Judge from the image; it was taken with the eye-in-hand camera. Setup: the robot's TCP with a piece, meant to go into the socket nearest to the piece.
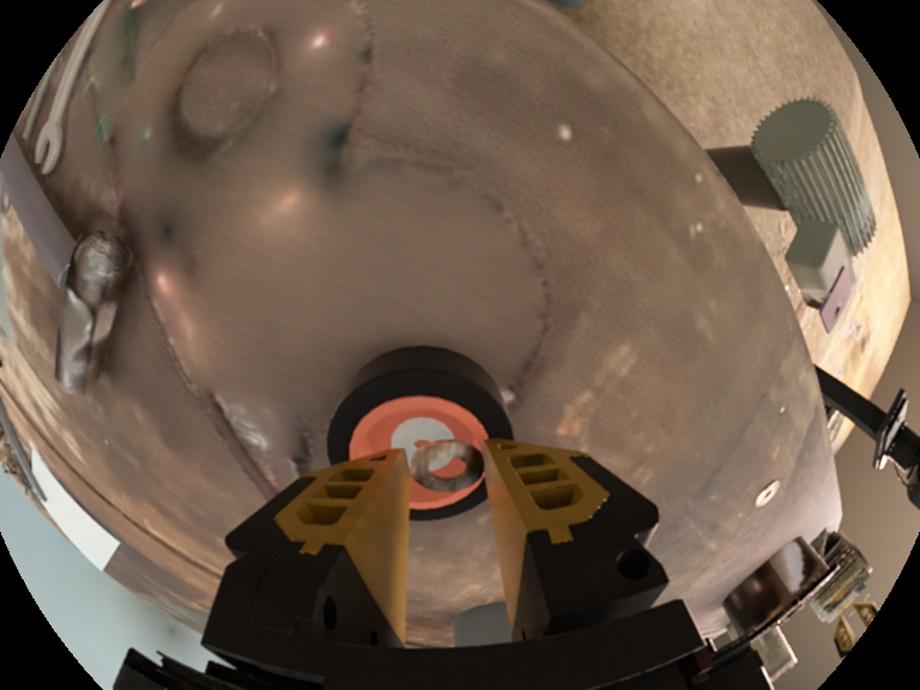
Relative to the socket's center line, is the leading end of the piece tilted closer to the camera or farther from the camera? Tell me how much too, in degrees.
closer, 5 deg
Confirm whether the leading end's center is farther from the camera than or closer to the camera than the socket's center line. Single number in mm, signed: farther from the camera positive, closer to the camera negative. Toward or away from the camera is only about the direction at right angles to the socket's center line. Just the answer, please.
0.7
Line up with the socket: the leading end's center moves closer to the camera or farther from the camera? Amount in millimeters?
closer, 0.7 mm
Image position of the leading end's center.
(447, 465)
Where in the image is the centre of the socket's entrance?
(420, 461)
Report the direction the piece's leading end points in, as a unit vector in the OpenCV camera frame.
[-0.05, -0.46, 0.89]
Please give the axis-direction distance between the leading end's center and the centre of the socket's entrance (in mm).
1.4 mm
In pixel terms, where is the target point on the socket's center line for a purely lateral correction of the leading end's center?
(420, 463)
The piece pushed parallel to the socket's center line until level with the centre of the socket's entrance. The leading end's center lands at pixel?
(447, 463)
